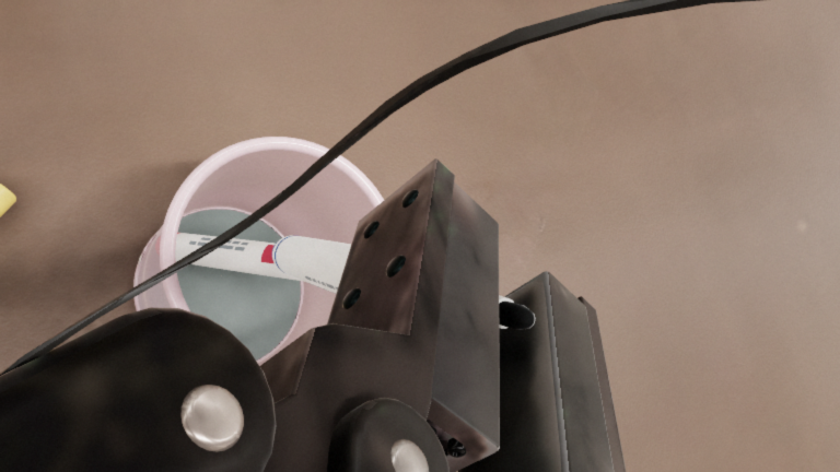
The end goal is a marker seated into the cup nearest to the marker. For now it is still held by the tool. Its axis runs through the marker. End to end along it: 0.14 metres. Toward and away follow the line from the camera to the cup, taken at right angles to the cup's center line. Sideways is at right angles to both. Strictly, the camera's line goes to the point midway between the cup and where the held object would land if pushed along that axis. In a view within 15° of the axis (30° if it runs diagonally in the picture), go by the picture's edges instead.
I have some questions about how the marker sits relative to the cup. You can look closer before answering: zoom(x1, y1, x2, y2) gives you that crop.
zoom(60, 12, 520, 472)
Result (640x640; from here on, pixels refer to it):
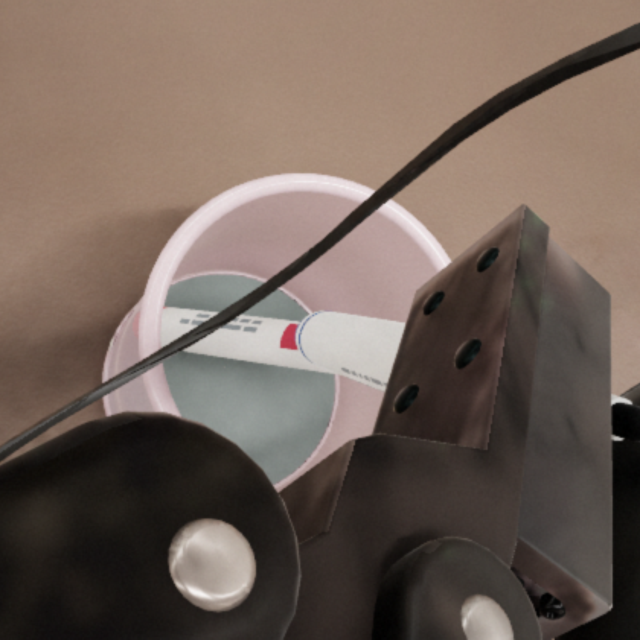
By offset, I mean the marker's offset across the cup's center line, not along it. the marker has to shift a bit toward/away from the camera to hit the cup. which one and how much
away, 3 mm
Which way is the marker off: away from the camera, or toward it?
toward
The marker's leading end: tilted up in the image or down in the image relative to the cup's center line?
up
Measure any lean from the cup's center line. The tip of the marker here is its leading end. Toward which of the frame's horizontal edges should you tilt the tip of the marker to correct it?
Toward the bottom edge
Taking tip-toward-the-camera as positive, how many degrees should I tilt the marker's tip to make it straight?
10 degrees
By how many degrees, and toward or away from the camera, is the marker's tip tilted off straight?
10 degrees, away from the camera.
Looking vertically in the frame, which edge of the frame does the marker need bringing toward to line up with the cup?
The bottom edge
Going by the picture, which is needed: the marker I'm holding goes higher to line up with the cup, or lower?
lower
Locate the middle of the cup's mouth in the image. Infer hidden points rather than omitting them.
(327, 338)
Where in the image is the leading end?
(317, 336)
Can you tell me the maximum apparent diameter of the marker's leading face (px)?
46 px
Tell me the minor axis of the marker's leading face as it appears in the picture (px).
44 px
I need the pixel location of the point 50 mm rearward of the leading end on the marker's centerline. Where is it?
(382, 354)
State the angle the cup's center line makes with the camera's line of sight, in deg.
22°
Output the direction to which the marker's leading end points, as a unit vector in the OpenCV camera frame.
[-0.45, -0.05, 0.89]
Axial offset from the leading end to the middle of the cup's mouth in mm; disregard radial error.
1 mm
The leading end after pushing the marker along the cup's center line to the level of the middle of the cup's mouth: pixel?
(315, 337)
